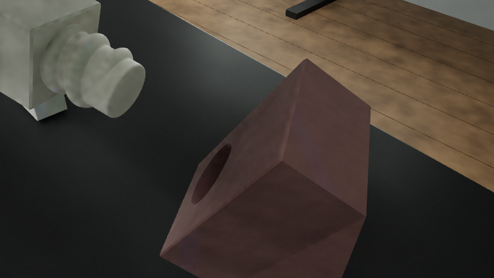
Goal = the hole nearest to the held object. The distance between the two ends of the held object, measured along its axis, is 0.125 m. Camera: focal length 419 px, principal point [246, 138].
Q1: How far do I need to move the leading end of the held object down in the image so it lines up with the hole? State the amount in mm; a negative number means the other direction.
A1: +8.2

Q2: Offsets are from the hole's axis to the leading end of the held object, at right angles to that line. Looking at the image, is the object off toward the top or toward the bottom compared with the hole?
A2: It's off toward the top of the image.

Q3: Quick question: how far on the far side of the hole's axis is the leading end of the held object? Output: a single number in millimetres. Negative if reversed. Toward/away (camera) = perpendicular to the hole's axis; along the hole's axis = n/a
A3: -3.0

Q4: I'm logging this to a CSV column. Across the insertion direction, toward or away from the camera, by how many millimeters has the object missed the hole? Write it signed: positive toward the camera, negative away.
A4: 3.0

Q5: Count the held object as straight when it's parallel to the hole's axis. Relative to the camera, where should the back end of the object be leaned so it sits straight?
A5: Toward the camera

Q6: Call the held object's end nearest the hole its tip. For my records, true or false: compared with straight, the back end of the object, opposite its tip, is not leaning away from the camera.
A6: False

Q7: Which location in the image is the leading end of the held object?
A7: [127, 92]

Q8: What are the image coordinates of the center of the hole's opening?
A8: [211, 173]

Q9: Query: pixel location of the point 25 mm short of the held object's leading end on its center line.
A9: [67, 56]

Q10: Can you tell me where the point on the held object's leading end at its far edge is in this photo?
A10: [137, 98]

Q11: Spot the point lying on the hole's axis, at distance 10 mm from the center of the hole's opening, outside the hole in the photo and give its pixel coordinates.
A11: [188, 158]

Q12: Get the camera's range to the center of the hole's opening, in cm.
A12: 15.4 cm

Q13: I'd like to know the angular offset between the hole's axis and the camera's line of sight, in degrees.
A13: 77

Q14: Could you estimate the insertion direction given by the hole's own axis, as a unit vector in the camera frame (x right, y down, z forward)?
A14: [0.81, 0.54, 0.25]

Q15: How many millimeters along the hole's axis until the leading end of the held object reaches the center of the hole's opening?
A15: 39.9 mm

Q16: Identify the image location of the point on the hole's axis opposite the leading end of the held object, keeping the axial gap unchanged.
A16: [114, 112]
